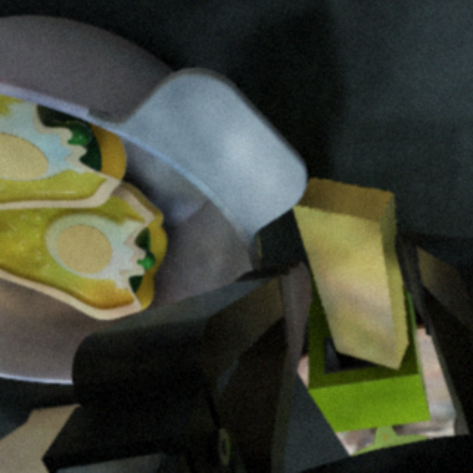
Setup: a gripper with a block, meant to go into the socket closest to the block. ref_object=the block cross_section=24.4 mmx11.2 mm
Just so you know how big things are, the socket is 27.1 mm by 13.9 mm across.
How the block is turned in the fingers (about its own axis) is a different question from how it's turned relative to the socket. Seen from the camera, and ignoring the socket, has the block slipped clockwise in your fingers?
Yes
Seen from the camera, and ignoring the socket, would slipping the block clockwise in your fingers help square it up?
No
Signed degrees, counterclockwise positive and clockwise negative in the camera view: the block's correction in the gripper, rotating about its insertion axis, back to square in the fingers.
28°
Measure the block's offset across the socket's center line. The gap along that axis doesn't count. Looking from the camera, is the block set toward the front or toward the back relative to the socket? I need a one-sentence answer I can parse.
It is set toward the front.
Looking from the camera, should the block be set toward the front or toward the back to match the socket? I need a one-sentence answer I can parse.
It should be set toward the back.
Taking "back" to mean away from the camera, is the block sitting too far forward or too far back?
too far forward
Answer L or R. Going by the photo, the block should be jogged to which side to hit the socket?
L
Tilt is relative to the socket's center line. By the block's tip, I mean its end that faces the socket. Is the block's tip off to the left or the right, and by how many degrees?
The left, 5°
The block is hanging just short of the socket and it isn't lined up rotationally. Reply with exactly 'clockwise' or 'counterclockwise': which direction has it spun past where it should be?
clockwise
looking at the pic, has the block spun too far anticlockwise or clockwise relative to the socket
clockwise
